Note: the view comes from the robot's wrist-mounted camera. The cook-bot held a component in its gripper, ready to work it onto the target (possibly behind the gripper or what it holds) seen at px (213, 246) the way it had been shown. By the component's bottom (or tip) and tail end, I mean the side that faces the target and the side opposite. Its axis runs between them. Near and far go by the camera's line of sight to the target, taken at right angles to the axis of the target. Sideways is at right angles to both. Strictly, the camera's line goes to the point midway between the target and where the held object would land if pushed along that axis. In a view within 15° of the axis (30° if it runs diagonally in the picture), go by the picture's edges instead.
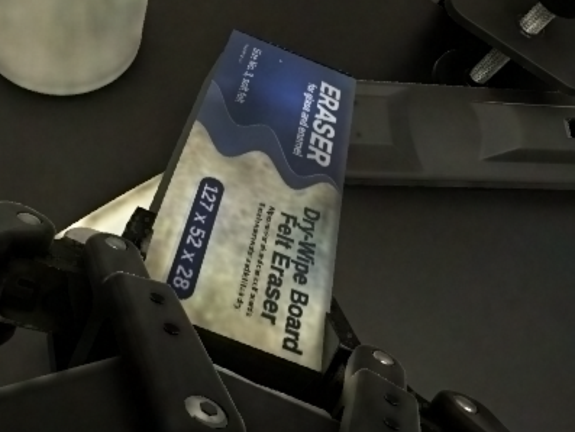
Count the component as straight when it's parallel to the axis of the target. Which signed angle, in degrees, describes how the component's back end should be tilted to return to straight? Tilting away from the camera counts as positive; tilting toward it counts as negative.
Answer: -16°
